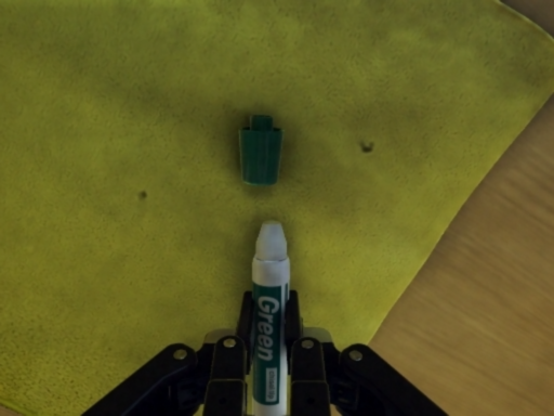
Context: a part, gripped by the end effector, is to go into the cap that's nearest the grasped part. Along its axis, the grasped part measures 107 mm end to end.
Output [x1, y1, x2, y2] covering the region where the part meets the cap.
[180, 140, 350, 310]
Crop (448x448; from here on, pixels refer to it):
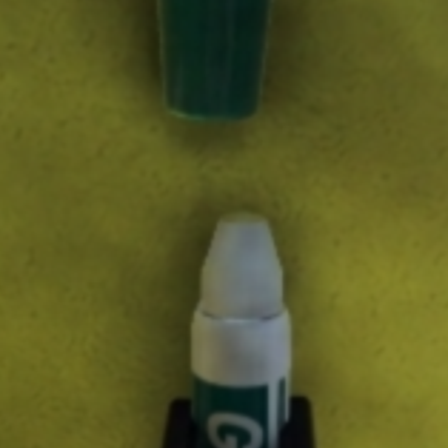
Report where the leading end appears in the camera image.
[242, 218]
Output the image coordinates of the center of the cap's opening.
[211, 108]
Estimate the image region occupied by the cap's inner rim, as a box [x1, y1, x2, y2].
[168, 97, 255, 120]
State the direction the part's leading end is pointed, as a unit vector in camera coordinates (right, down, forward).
[0.02, -0.98, -0.21]
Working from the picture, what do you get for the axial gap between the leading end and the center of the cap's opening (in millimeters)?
19.6
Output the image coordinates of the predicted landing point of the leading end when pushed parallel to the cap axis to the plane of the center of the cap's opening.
[247, 109]
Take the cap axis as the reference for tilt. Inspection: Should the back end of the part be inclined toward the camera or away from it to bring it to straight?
The back end should be inclined 6° away from the camera.
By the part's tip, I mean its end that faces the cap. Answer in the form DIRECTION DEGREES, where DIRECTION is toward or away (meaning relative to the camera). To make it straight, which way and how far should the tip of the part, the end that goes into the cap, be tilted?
toward 6
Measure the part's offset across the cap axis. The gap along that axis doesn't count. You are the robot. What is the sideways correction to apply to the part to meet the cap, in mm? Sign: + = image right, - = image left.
-6.0 mm
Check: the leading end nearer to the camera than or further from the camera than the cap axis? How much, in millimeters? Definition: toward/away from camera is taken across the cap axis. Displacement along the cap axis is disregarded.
0.2 mm further
